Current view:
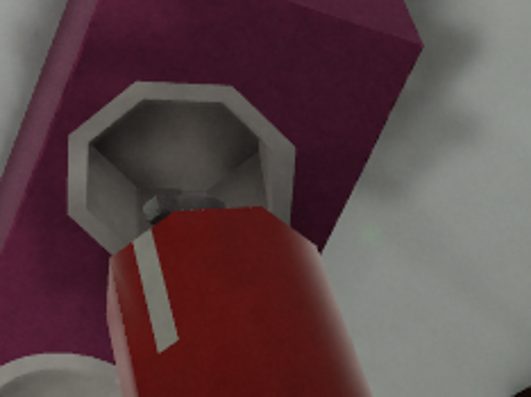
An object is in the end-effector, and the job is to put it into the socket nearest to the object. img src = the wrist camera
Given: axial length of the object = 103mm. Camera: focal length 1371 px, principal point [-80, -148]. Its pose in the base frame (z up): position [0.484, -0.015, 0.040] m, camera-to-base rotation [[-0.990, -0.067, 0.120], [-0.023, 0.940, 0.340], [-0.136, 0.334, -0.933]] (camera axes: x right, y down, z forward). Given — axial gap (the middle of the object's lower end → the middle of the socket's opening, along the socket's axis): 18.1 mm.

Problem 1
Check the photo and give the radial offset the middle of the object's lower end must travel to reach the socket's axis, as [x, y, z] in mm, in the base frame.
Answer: [0.7, 5.5, 0.0]

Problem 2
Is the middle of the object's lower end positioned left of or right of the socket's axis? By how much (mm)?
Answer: 1.5 mm right

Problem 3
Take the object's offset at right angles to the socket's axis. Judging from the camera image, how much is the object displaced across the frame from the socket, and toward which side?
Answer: 1.5 mm toward the right

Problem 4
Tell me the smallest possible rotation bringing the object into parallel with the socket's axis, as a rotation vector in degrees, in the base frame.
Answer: [12, 11, 0]

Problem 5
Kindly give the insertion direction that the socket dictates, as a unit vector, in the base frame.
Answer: [0.00, 0.00, -1.00]

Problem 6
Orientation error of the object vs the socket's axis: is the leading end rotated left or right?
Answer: left

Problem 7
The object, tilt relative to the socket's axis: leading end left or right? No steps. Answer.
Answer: left

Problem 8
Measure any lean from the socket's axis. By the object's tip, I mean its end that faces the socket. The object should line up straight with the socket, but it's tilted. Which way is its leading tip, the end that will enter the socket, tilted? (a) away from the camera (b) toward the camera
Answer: b

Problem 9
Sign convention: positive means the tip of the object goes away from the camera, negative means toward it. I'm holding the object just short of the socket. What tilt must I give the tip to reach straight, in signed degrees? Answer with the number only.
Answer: 14

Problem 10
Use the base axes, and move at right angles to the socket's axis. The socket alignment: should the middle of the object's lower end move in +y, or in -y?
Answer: +y

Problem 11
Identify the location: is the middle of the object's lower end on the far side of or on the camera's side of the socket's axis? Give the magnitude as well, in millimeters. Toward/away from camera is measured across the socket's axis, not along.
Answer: 5.4 mm to the camera's side

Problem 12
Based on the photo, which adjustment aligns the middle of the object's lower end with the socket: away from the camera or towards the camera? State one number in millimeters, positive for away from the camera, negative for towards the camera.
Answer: 5.4
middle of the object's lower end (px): [190, 212]
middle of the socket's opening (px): [179, 181]
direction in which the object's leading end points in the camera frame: [-0.05, -0.53, 0.85]
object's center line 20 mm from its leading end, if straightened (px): [195, 283]
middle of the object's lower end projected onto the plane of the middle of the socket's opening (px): [185, 156]
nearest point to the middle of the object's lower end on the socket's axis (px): [183, 238]
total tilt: 16°
